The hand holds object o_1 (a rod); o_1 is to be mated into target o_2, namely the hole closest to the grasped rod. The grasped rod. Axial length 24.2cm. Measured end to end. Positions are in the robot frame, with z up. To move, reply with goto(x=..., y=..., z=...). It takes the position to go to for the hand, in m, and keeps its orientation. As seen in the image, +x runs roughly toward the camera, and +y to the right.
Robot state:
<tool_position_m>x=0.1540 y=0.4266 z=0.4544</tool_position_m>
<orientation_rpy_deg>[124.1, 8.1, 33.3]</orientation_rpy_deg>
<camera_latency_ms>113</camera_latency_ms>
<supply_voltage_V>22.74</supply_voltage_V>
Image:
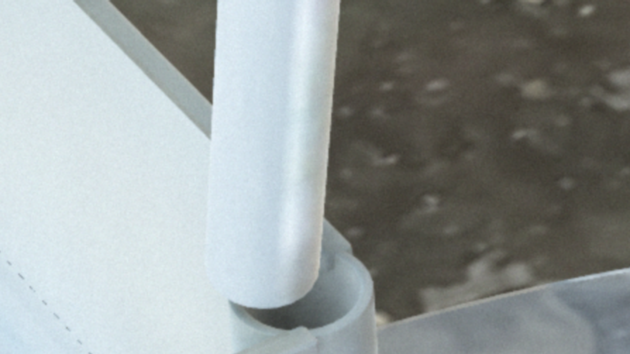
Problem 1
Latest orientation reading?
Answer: [124.1, 8.1, 33.3]
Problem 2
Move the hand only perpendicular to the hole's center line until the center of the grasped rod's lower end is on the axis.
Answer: goto(x=0.1550, y=0.4311, z=0.4544)
